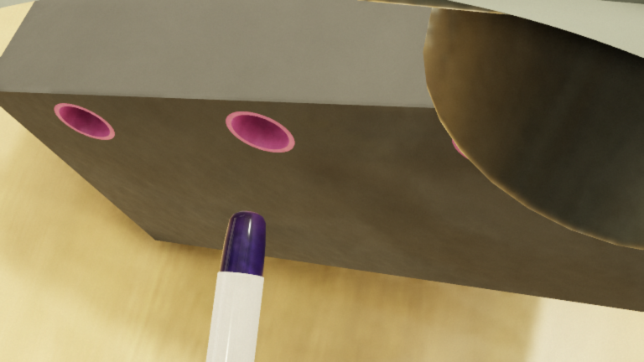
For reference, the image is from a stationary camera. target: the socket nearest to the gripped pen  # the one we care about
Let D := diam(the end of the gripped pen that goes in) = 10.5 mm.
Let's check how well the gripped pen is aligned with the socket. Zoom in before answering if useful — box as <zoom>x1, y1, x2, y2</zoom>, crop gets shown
<zoom>60, 42, 380, 362</zoom>
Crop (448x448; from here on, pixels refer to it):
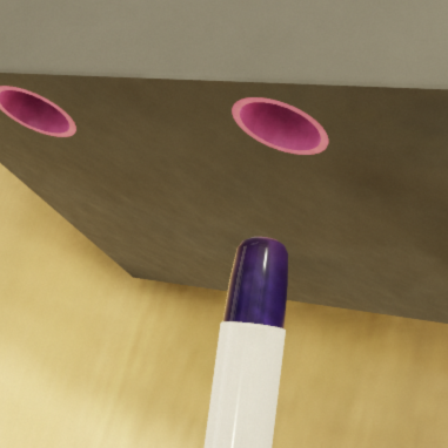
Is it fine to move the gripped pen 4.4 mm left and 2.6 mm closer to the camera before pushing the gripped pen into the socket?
No. Swing the gripped pen's tail end 14° left and 11° closer to the camera, pivoting on its leading end. Then make that move, and guide it straight in.
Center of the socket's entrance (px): [280, 127]
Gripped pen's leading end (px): [264, 238]
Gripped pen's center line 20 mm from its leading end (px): [248, 361]
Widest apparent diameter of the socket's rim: 86 px
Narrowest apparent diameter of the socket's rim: 39 px
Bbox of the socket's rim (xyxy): [239, 102, 320, 150]
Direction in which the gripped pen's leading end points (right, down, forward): [0.11, -0.97, 0.22]
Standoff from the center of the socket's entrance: 18.6 mm
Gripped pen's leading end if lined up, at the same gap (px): [241, 222]
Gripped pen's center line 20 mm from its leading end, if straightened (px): [220, 350]
